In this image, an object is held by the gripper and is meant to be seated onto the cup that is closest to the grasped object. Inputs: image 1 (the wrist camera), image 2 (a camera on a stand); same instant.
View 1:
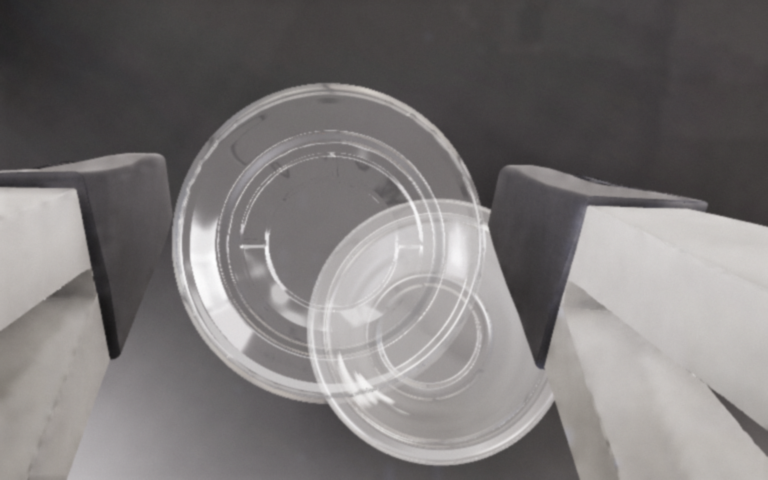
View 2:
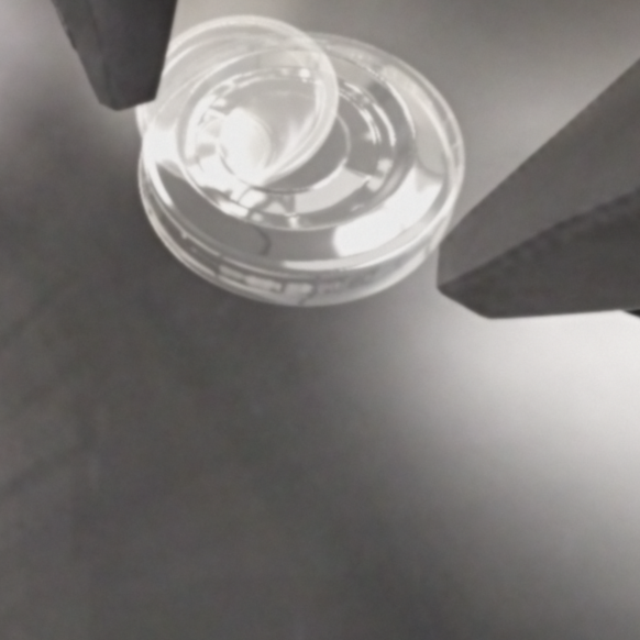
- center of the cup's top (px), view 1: [439, 327]
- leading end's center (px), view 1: [331, 243]
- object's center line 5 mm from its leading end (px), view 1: [331, 243]
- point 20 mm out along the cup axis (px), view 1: [449, 321]
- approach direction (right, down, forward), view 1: [0.01, 0.16, 0.99]
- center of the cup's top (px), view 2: [228, 93]
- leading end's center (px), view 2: [276, 154]
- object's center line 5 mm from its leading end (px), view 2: [280, 137]
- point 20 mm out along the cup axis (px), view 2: [225, 34]
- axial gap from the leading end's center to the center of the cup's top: 12.2 mm
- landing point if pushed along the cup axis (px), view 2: [269, 175]
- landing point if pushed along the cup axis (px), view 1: [337, 254]
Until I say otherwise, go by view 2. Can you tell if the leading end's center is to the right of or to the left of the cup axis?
right
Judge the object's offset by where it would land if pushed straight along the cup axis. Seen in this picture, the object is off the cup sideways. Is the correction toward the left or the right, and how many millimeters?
Toward the left, 9.7 mm
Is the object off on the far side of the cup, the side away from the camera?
No
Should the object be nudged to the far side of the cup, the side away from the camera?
Yes
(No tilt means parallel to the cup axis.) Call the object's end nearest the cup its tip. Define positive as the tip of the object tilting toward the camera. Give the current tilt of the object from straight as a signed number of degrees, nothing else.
10.8
